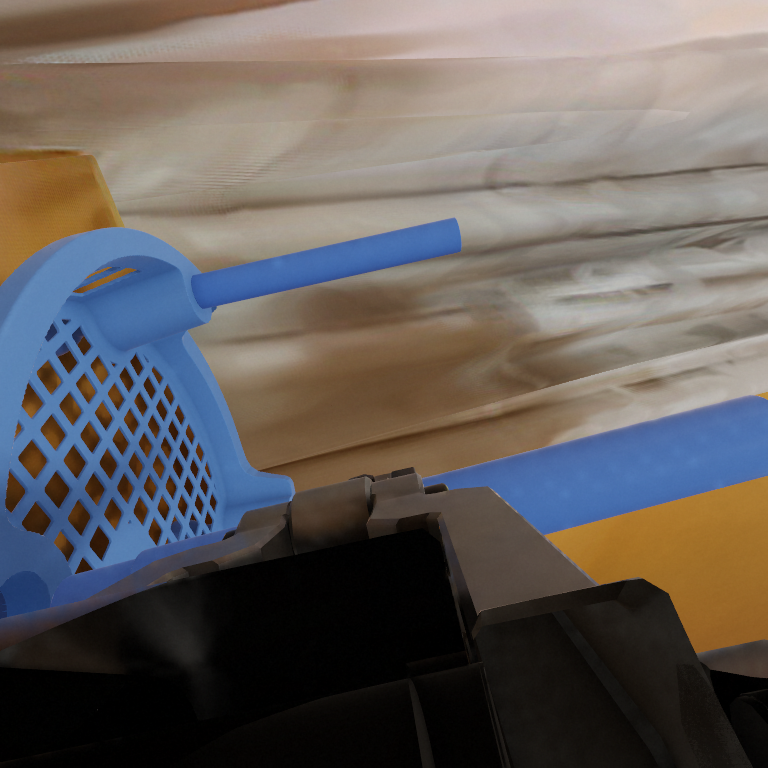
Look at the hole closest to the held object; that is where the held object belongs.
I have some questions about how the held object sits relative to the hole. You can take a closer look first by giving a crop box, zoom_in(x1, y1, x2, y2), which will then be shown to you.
zoom_in(0, 530, 220, 750)
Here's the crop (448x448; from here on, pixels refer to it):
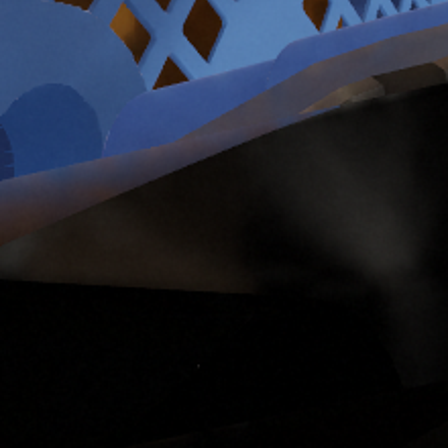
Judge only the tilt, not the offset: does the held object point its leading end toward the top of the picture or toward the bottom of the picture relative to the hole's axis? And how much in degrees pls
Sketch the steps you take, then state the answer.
Leading end at (144, 170)
10 mm back along its center line: (226, 148)
If it were straight, that would be at (224, 152)
The difference has a component of 3.3 px toward the top of the picture
At about 8.74 px/mm, that's 3.3 / 8.74 = 0.4 mm
Its rear end leans asin(0.4 / 10) = 2° that way, so its leading end points toward the bottom of the picture
Final answer: Down, 2°
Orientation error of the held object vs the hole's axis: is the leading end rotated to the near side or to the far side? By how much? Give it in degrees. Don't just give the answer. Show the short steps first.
If it were straight, the held object would be seen about 55° from end-on
It's seen about 57° from end-on
Its rear end leans 57 - 55 = 2° to the far side, so its leading end points to the near side
Final answer: Near side, 2°
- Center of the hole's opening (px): (47, 164)
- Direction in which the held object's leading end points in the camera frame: [-0.97, 0.24, -0.05]
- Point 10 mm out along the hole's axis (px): (126, 146)
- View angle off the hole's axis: 51°
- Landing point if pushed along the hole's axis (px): (47, 191)
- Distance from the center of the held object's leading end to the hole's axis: 3.2 mm
